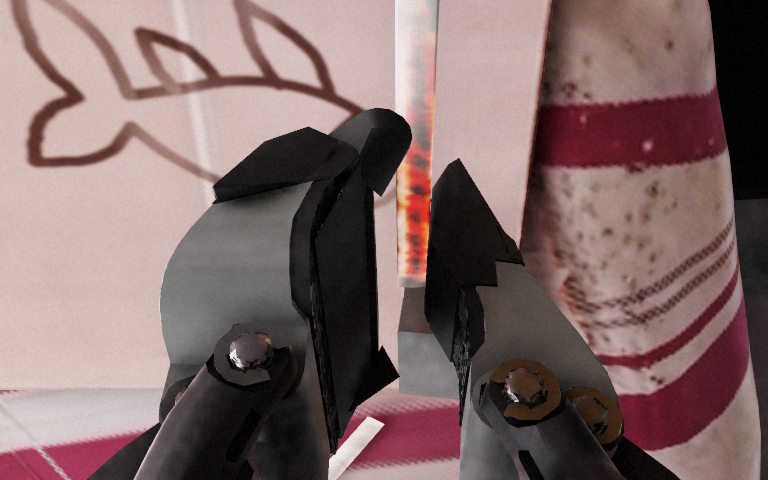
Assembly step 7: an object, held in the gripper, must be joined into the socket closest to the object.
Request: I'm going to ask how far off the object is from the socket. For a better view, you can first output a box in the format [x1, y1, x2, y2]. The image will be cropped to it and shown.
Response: [320, 180, 520, 380]
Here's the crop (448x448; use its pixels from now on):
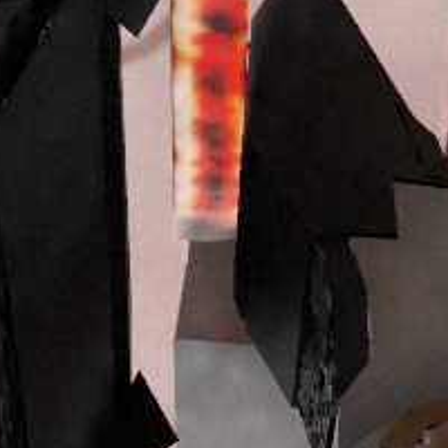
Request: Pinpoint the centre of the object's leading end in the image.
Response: [207, 237]
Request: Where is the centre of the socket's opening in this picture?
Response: [278, 275]
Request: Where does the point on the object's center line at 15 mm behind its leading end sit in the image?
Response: [208, 128]
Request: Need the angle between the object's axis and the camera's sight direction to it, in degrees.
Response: 40
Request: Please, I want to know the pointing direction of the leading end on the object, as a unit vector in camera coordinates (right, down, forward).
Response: [0.02, 0.70, 0.71]
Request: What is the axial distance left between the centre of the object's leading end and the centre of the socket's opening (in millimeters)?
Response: 7.6
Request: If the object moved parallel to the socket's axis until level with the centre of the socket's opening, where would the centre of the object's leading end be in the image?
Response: [207, 286]
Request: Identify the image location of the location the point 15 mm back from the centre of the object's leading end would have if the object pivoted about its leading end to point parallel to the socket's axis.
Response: [207, 129]
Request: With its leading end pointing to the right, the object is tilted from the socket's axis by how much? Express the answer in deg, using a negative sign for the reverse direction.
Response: 0
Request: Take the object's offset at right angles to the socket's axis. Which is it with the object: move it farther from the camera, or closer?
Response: Move it farther from the camera, 1.7 mm.
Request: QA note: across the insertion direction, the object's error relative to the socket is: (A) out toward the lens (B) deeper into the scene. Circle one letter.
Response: A
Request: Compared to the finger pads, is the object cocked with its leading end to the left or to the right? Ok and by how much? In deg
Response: 0°
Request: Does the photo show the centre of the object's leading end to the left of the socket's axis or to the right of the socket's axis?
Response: Left
